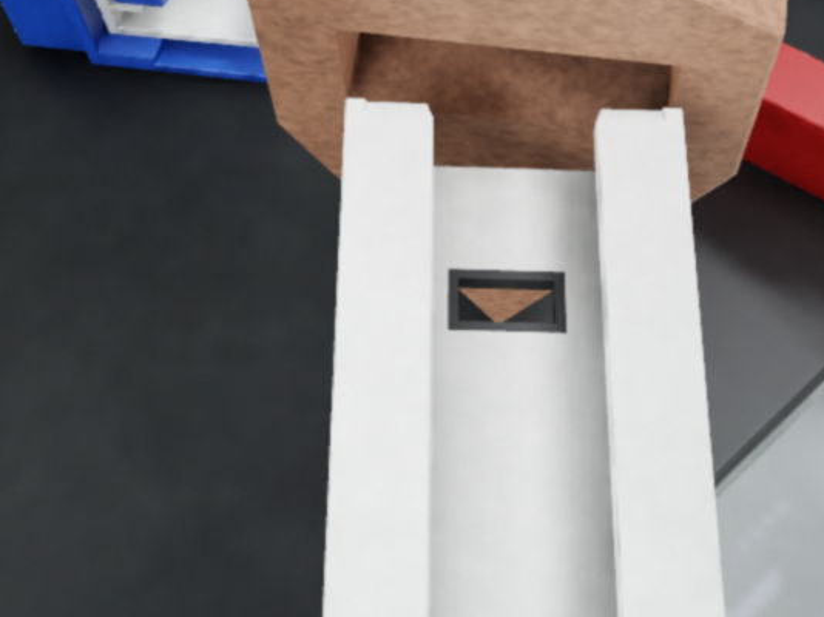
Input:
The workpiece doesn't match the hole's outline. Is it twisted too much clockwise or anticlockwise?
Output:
clockwise

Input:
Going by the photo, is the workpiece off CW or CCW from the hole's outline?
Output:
It's off 3.4° CW.

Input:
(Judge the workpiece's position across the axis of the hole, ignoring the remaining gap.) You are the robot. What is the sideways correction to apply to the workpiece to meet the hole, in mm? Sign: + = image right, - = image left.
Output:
-1.5 mm

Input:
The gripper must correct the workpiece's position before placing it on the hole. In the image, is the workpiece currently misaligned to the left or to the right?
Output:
To the right

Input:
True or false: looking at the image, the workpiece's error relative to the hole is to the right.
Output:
True

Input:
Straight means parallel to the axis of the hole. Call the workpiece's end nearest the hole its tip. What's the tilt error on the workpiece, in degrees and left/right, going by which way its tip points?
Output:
7.3° left

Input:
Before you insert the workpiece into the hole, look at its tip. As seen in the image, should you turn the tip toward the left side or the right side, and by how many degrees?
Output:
The right side, 7.3 degrees

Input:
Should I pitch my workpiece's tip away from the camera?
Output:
No.

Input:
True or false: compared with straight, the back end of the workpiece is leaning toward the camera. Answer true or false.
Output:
true

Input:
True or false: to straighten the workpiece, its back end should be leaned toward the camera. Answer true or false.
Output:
false
